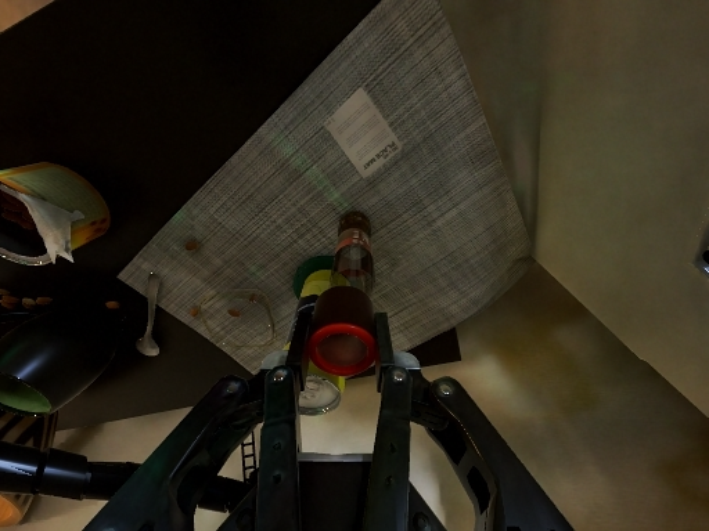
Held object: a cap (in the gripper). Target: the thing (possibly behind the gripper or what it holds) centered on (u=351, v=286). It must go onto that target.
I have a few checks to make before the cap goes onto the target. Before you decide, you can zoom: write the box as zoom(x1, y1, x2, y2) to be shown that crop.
zoom(250, 220, 420, 390)
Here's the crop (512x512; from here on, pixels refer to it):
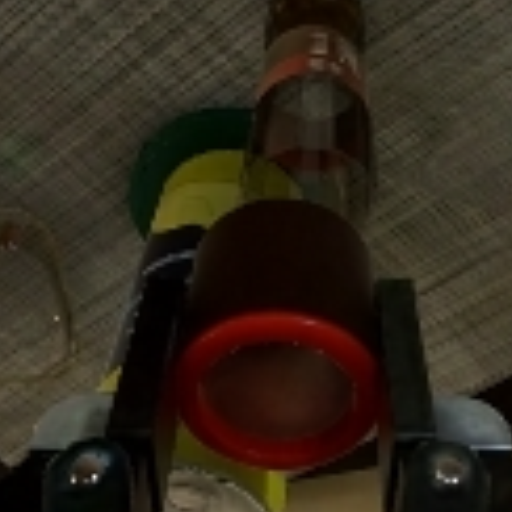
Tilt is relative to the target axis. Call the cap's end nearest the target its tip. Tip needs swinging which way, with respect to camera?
Toward the camera.
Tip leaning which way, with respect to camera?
Away from the camera.
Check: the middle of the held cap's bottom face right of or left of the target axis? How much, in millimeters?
Left, 4 mm
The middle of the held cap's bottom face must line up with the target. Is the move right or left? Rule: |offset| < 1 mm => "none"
Right
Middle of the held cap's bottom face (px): [283, 272]
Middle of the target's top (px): [306, 201]
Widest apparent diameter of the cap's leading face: 178 px
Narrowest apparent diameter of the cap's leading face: 142 px
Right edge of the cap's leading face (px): [373, 278]
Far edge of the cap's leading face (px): [278, 339]
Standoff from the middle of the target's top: 22 mm
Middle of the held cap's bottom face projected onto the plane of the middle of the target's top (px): [289, 211]
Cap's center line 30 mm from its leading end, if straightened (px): [272, 380]
